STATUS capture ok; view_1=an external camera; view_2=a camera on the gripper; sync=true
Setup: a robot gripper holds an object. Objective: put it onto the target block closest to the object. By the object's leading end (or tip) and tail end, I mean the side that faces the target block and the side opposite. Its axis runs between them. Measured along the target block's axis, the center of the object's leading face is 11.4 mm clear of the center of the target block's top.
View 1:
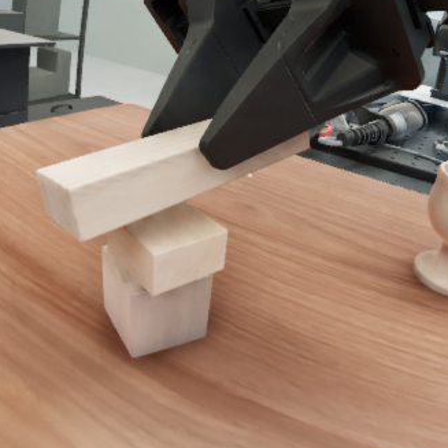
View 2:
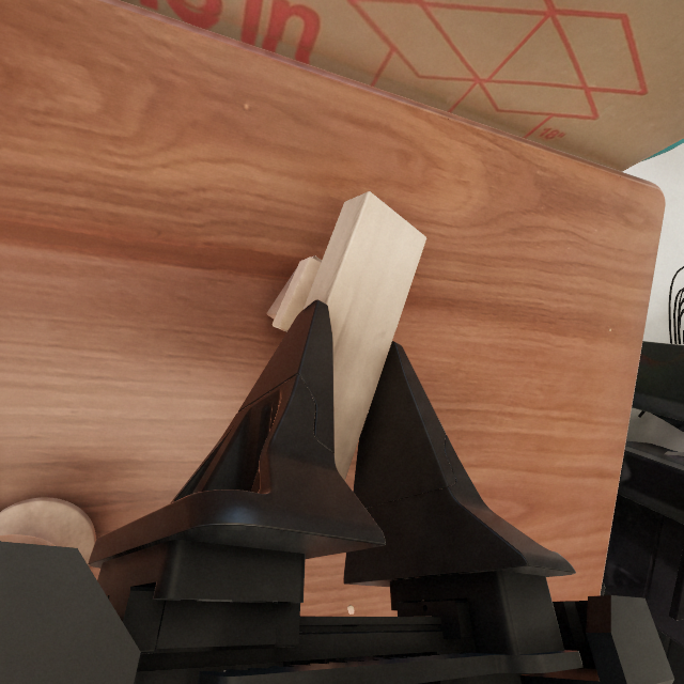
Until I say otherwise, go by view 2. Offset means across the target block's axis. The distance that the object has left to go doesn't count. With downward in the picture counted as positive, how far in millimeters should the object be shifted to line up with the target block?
-9.7 mm
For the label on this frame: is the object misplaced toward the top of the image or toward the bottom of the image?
Bottom
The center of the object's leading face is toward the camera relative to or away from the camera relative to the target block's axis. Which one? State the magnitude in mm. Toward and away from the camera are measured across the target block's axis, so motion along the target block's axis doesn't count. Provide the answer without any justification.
Toward, 0.8 mm
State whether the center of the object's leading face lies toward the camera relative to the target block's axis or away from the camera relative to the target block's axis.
Toward
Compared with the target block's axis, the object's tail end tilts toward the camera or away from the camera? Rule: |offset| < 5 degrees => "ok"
Away
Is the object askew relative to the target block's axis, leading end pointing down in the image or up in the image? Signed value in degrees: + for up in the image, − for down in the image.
-4
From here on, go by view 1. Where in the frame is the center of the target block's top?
[166, 220]
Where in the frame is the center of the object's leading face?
[189, 180]
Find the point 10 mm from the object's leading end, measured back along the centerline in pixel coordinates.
[184, 150]
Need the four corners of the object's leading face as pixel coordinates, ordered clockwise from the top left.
[46, 215], [255, 141], [311, 148], [81, 244]
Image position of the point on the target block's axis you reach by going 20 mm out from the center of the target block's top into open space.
[170, 161]
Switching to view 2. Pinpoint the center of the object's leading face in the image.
[332, 336]
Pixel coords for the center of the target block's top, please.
[329, 308]
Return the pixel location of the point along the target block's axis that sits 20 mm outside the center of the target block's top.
[346, 309]
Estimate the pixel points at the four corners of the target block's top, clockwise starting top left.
[310, 254], [377, 290], [347, 359], [276, 327]
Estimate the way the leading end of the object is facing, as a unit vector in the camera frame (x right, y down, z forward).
[-0.57, -0.05, 0.82]
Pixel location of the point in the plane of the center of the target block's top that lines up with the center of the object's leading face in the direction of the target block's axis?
[323, 333]
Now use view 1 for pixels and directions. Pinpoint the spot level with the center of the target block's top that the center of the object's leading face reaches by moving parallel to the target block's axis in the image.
[186, 211]
